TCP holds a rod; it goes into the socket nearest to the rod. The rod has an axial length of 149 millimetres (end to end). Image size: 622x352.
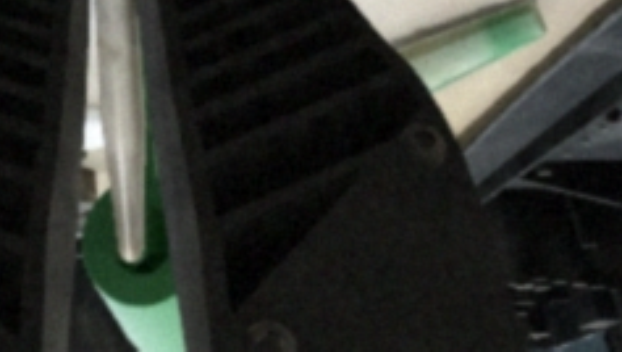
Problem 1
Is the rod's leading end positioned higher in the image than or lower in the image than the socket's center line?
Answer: Lower
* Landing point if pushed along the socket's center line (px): (136, 262)
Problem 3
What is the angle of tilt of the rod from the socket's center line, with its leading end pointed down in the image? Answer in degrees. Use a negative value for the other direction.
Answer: +14.6
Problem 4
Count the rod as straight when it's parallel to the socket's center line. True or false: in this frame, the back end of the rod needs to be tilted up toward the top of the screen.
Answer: False
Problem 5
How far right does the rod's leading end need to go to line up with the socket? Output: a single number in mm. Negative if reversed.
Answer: +0.9
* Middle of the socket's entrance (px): (141, 238)
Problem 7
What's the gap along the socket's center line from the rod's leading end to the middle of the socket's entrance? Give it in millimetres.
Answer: Unclear when looking along the axis: roughly 0 to 20 mm. A side view would help.
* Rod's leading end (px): (131, 249)
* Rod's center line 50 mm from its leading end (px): (120, 68)
